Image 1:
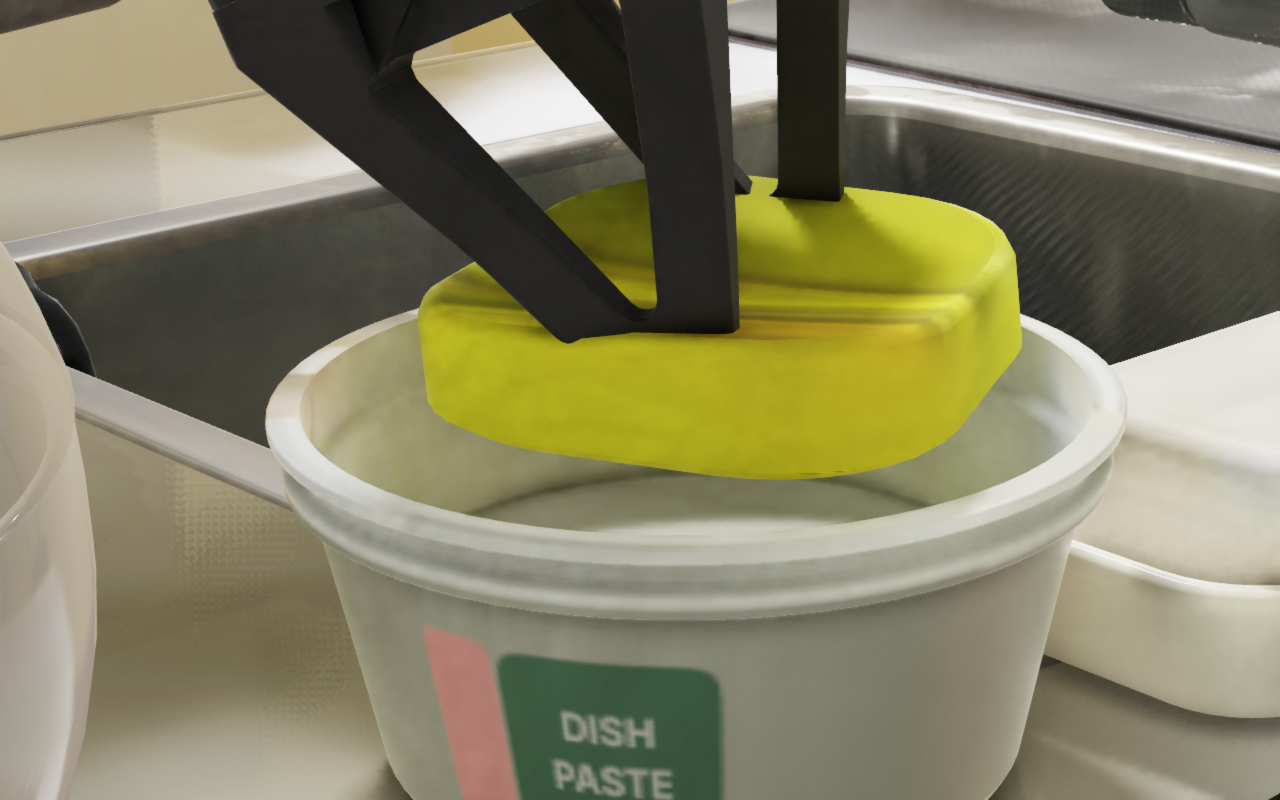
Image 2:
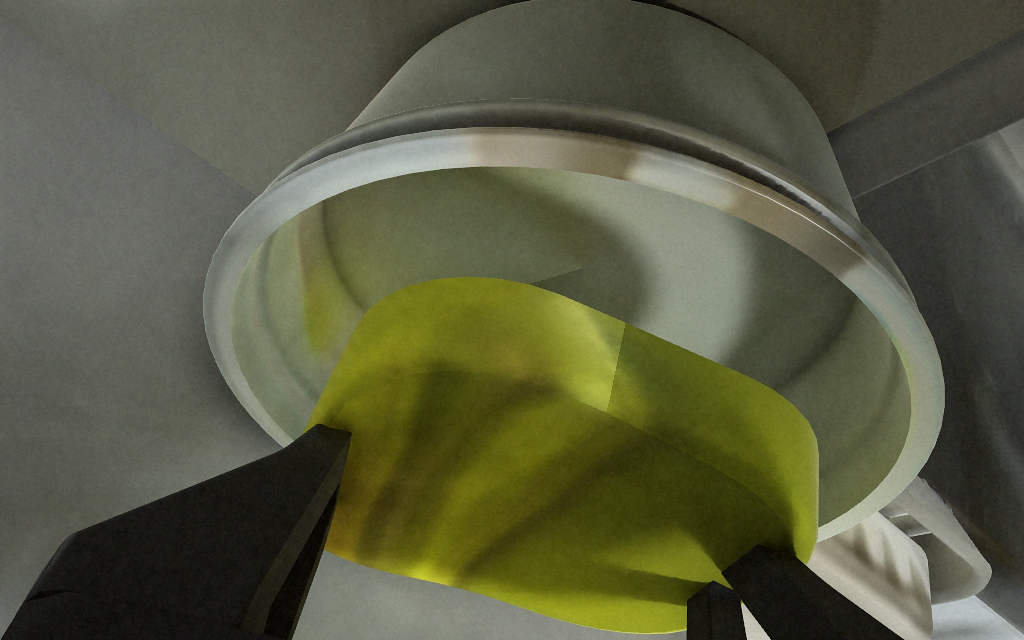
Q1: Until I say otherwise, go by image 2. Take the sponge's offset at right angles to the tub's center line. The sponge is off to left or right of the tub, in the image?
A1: Left

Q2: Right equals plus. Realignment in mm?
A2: 0.8 mm

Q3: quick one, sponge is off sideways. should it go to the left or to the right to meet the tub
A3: to the right

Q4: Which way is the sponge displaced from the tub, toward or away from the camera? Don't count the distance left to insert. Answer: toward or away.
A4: away
